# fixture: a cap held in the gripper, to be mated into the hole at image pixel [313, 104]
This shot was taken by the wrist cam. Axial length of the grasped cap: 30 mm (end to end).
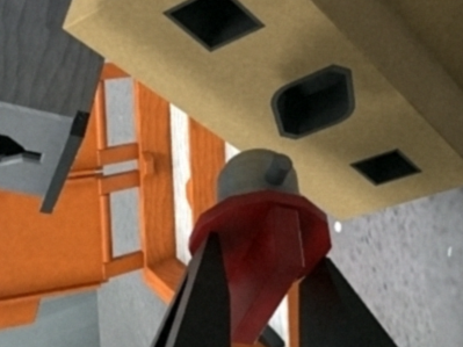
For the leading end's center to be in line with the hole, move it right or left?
right
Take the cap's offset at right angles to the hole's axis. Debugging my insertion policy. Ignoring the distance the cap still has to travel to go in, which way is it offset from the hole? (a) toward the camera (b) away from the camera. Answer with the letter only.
a
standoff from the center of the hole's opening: 22.5 mm
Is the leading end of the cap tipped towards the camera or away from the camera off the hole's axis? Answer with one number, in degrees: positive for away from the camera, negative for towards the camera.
14
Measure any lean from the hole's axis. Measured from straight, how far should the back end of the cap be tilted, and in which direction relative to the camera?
14°, away from the camera
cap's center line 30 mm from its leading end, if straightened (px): (247, 324)
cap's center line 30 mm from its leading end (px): (265, 305)
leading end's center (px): (256, 171)
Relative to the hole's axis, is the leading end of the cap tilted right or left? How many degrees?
left, 6 degrees
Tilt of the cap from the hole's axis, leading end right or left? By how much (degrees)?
left, 6 degrees
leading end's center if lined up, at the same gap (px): (314, 189)
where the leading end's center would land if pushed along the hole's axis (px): (261, 85)
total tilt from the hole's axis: 15 degrees
